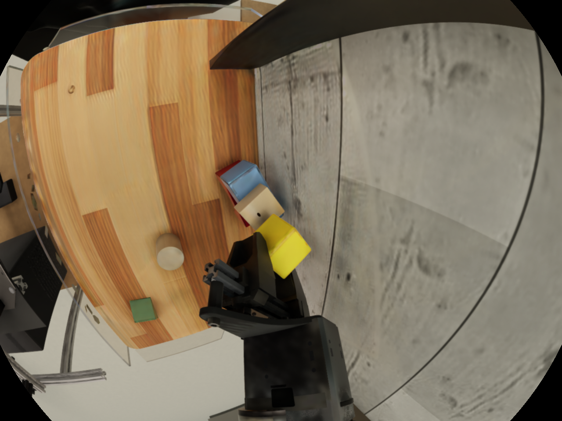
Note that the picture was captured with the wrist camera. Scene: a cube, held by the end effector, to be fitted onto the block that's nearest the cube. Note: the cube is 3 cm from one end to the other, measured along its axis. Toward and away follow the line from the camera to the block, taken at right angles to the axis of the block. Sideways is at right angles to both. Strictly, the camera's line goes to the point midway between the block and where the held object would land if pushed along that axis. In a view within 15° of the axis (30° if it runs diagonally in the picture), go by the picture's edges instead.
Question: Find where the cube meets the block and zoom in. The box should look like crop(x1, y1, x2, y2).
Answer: crop(200, 150, 330, 280)
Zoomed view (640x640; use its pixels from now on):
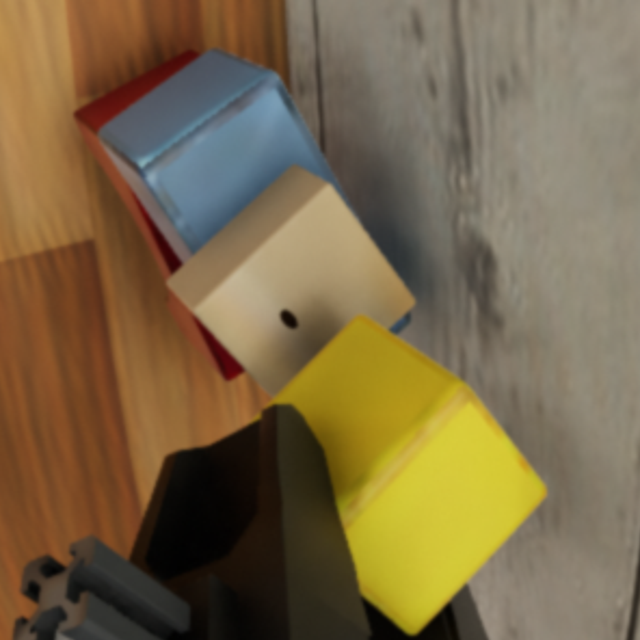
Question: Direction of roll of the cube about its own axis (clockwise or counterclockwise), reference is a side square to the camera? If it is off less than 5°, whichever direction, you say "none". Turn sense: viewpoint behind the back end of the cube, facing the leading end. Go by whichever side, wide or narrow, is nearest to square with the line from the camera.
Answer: none
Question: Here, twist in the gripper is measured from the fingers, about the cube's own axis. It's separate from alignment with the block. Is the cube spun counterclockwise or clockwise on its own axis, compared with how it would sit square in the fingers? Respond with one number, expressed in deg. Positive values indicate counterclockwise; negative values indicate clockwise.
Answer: -1
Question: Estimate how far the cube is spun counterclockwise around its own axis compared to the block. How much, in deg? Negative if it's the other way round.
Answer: 1
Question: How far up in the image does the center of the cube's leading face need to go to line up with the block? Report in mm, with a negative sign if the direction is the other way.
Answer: 12
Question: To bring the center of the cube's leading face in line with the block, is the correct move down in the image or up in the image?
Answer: Up
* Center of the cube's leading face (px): [337, 430]
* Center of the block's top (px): [312, 307]
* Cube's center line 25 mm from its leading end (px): [424, 506]
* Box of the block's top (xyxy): [191, 181, 420, 423]
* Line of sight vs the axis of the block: 36°
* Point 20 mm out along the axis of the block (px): [374, 357]
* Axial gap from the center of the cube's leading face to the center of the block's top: 14 mm
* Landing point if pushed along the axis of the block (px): [296, 390]
